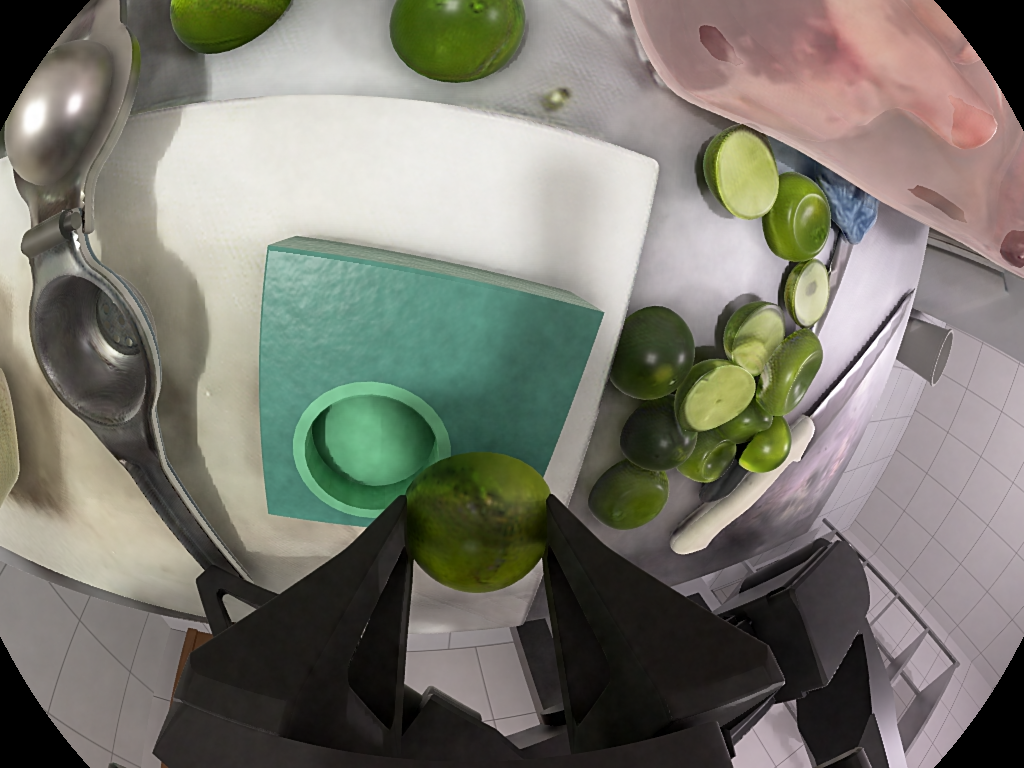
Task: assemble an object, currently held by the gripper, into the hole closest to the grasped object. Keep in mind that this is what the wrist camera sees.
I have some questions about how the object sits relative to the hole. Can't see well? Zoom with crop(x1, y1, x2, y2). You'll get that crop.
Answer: crop(270, 260, 710, 700)
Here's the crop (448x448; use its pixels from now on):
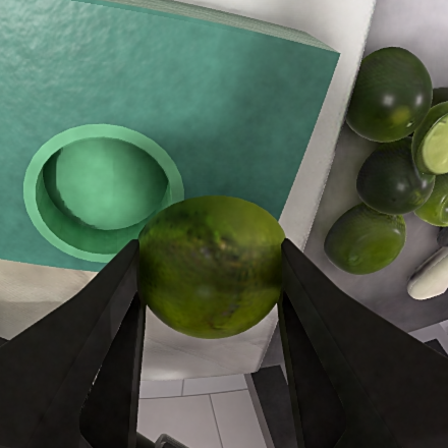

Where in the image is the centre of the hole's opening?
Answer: (102, 201)

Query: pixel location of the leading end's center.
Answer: (211, 260)

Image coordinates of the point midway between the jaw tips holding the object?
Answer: (210, 256)

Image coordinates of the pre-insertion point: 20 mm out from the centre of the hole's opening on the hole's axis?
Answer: (99, 243)

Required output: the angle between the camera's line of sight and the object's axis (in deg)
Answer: 43 degrees

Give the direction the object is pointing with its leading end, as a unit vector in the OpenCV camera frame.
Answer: [-0.12, -0.40, 0.91]

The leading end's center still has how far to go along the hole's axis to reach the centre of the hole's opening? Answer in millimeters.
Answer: 24.7 mm

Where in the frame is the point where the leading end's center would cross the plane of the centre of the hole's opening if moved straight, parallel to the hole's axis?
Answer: (198, 209)

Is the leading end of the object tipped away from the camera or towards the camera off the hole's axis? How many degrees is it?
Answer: Away, 2 degrees

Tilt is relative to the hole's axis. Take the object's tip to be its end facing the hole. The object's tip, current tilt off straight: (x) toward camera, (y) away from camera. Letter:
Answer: y

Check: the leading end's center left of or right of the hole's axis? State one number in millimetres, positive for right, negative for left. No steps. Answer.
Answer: 31.3

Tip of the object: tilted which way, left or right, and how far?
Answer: 8° to the right

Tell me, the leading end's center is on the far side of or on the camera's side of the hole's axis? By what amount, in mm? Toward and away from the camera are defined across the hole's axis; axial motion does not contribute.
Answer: Far side, 5.9 mm

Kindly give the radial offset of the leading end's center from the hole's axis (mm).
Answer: 31.9 mm
